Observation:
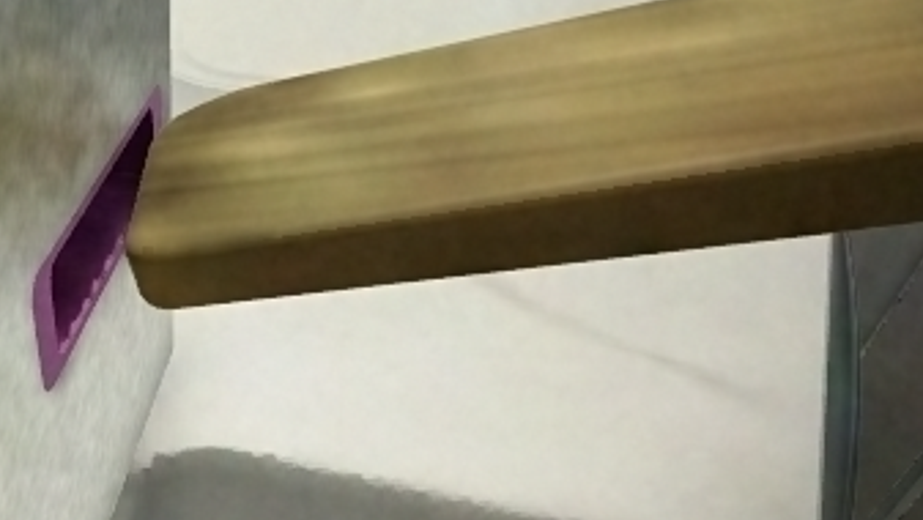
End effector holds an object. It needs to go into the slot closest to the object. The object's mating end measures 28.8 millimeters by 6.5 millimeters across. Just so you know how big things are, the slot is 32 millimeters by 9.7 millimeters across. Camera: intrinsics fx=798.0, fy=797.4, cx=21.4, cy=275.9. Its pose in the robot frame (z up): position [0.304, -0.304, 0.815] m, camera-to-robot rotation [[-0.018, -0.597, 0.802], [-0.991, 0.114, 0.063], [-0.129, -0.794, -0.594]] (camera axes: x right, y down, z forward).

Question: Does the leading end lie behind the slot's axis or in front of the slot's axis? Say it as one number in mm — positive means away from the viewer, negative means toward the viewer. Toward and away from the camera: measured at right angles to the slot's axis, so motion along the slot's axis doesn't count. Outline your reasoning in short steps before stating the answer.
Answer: Leading end at (144, 195), slot at (111, 217)
Gap along the axis ≈ 3.1 mm
Pushed straight in, it lands at (112, 192)
Its miss has a component of 1.4 px toward the viewer
Scale that way ≈ 2.88 px/mm
Offset = 1.4 / 2.88 = 0.5 mm
Answer: -0.5

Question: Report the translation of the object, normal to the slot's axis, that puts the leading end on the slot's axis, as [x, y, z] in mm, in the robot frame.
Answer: [-0.8, 0.4, -2.2]

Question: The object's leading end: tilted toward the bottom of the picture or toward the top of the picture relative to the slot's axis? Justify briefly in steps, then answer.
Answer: Leading end at (144, 195)
50 mm back along its center line: (880, 77)
If it were straight, that would be at (833, 259)
The difference has a component of 177.8 px toward the top of the picture
At about 15.12 px/mm, that's 177.8 / 15.12 = 11.8 mm
Its rear end leans asin(11.8 / 50) = 14° that way, so its leading end points toward the bottom of the picture
Answer: down

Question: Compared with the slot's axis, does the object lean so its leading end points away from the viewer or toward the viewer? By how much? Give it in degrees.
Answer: away, 6°

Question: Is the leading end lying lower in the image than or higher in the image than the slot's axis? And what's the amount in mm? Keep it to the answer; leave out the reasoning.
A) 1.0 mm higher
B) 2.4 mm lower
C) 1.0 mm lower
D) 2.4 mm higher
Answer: D

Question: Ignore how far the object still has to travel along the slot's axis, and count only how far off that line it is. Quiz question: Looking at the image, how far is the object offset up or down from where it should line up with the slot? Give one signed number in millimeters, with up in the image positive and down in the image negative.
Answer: +2.4 mm

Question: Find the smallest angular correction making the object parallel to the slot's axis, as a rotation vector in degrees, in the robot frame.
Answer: [13, -6, -3]
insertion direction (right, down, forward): [-0.92, -0.13, 0.37]
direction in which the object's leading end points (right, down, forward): [-0.87, 0.10, 0.48]
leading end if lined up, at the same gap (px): (143, 220)
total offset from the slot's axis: 2.4 mm
